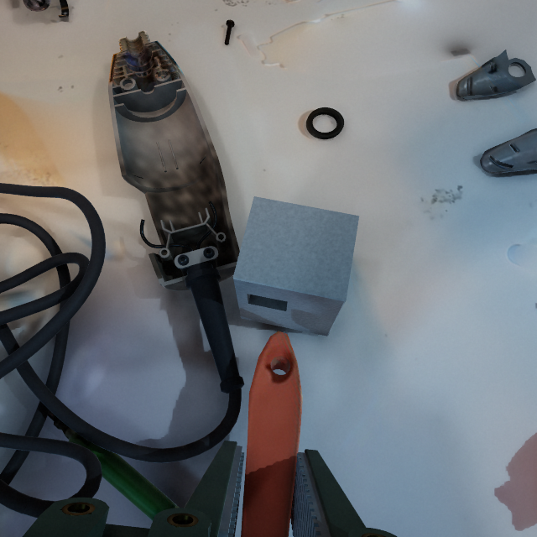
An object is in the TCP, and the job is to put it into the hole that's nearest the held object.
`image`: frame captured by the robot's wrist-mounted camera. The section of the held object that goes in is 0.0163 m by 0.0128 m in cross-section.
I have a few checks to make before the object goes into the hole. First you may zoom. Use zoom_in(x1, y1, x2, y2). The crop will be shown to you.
zoom_in(170, 270, 420, 520)
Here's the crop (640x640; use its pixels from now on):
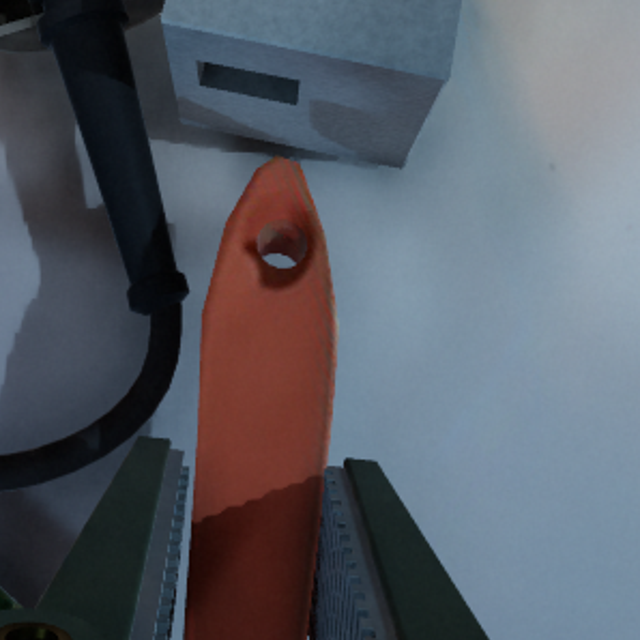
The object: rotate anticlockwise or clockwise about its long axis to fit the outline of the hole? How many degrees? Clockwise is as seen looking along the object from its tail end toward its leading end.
0°
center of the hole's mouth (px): (247, 83)
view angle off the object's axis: 62°
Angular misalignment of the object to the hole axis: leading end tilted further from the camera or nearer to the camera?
further
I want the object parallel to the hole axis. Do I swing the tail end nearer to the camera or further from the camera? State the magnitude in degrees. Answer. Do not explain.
15° further
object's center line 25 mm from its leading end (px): (264, 320)
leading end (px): (281, 174)
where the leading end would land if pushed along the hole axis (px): (299, 90)
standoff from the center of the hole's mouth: 1.5 cm
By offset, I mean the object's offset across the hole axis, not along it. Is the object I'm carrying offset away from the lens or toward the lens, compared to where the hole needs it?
It's offset toward the lens.
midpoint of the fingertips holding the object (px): (249, 544)
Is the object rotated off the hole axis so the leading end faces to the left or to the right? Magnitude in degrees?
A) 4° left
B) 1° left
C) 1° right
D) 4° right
A
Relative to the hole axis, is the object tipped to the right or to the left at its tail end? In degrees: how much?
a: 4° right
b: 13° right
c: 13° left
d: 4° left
a
